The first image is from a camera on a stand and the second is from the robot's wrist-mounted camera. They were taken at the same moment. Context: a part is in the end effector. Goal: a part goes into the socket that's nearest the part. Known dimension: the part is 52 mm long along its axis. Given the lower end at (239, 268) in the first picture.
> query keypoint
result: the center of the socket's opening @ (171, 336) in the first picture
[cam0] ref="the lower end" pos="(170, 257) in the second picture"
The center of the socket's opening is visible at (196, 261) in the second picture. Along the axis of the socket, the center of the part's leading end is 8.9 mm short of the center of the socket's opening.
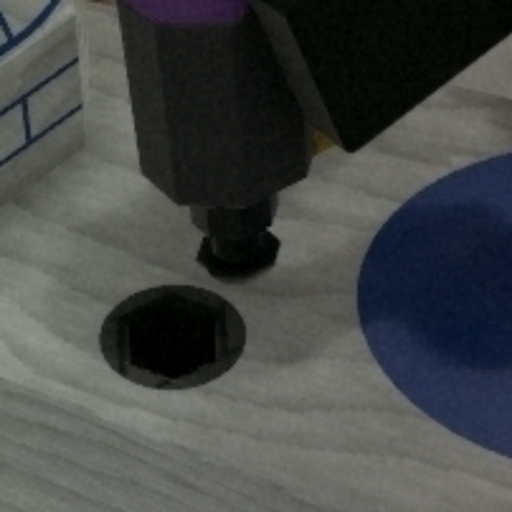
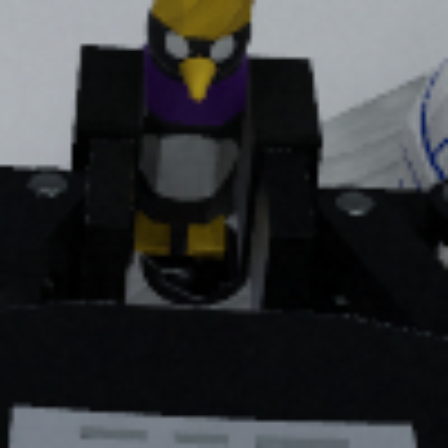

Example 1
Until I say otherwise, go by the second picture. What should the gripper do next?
Swing the part's top 6° left, pivoting on its lower end. Shift the part 3.1 mm right and 5.5 mm away from the camera. Then guide it straight in.
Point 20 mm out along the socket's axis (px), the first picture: (167, 191)
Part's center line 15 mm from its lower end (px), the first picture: (228, 144)
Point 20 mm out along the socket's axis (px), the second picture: (193, 164)
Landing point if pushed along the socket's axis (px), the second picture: (172, 297)
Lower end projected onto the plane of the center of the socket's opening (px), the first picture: (238, 330)
